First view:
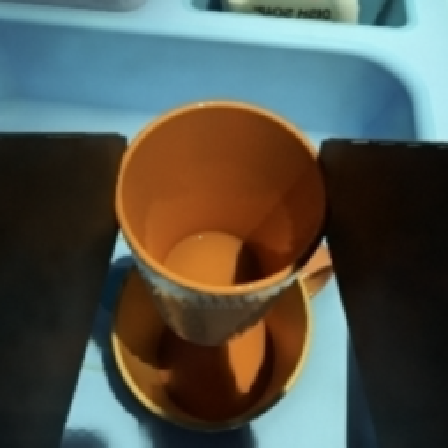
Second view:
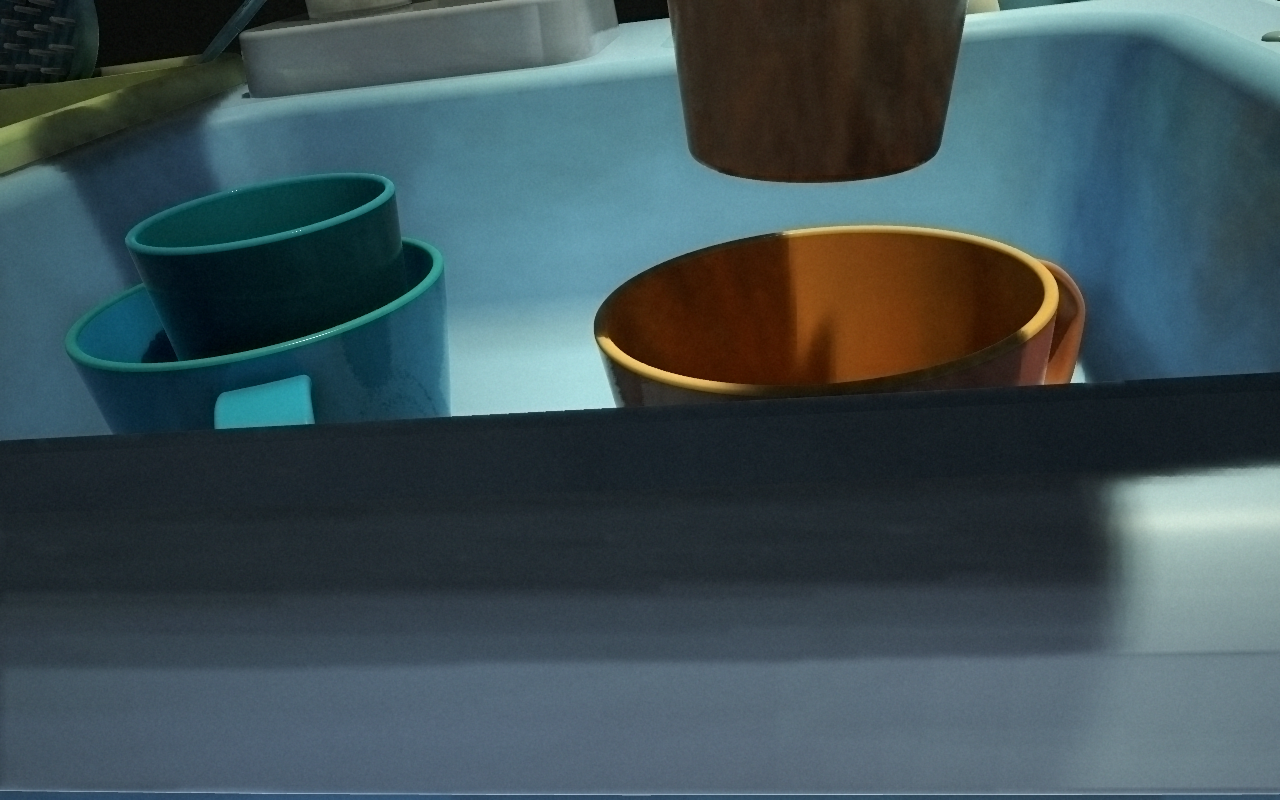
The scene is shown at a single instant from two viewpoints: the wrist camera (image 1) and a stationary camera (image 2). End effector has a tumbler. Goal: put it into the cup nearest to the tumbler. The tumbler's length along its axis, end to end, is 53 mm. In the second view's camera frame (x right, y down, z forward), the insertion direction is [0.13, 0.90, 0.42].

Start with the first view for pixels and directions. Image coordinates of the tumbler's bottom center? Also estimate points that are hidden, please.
(211, 285)

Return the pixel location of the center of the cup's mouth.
(211, 311)

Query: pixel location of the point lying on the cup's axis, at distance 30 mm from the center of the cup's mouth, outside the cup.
(207, 268)

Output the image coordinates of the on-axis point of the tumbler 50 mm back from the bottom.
(223, 190)

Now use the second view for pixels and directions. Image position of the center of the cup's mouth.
(816, 293)

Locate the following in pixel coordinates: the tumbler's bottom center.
(812, 151)

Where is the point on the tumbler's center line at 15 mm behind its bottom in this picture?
(815, 23)

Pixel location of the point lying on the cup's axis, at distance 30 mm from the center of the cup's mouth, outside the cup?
(800, 54)

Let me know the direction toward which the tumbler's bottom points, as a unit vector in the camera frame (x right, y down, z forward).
[0.05, 0.89, 0.45]

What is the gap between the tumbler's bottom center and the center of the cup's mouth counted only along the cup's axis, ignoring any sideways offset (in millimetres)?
18.2 mm

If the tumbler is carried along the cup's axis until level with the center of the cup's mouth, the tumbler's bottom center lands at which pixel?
(821, 291)

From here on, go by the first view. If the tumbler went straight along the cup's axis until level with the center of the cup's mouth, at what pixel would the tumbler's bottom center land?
(213, 310)

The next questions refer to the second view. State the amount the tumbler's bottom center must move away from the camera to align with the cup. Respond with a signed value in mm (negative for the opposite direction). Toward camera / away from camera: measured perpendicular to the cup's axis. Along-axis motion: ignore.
-0.5

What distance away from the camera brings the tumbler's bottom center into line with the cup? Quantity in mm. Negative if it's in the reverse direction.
-0.5

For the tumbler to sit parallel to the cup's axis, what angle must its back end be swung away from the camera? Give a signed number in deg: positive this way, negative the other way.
+1

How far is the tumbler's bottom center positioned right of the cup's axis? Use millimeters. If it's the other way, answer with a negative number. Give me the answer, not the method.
+0.6

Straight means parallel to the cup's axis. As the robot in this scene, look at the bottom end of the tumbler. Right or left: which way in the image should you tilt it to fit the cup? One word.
right

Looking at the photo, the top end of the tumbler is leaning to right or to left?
right
